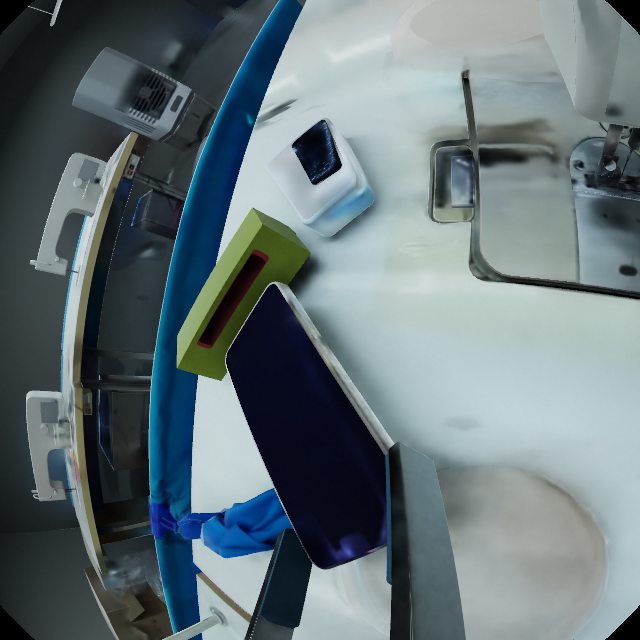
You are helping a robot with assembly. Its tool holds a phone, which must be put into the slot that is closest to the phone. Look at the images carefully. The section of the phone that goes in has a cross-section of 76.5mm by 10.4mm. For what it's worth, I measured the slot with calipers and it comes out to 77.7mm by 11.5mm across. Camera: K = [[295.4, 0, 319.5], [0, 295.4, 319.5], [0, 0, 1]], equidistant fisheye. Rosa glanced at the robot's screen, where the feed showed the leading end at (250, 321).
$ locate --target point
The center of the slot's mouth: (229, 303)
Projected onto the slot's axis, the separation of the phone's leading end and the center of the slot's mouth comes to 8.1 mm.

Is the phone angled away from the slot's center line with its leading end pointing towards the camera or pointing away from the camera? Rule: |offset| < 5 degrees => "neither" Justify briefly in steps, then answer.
If it were straight, the phone would be seen about 37° from end-on
It's seen about 46° from end-on
Its back end leans 46 - 37 = 9° away from the camera, so its leading end points towards the camera
Final answer: towards

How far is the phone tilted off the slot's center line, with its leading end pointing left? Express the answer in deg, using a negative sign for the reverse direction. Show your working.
Leading end at (250, 321)
50 mm back along its center line: (276, 377)
If it were straight, that would be at (266, 372)
The difference has a component of 9.4 px right
At about 1.73 px/mm, that's 9.4 / 1.73 = 5.4 mm
Its back end leans asin(5.4 / 50) = 6° that way, so its leading end points left
Final answer: 6

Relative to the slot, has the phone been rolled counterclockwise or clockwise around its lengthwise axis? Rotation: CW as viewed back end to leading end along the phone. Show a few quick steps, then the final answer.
Across its leading end, its midline runs from (230, 354) to (275, 282)
Matched to the slot, that would run from (228, 353) to (277, 283)
So it's rolled about 3° counterclockwise
Final answer: counterclockwise

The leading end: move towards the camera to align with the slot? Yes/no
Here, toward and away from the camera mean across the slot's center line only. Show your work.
Leading end at (250, 321), slot at (229, 303)
Gap along the axis ≈ 8.1 mm
Pushed straight in, it lands at (249, 314)
Its miss has a component of 15.3 px away from the camera
Scale that way ≈ 1.19 px/mm
Offset = 15.3 / 1.19 = 12.9 mm
Final answer: yes

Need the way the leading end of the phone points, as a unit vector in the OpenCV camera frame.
[-0.45, -0.65, 0.61]

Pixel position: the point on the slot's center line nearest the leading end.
(230, 310)
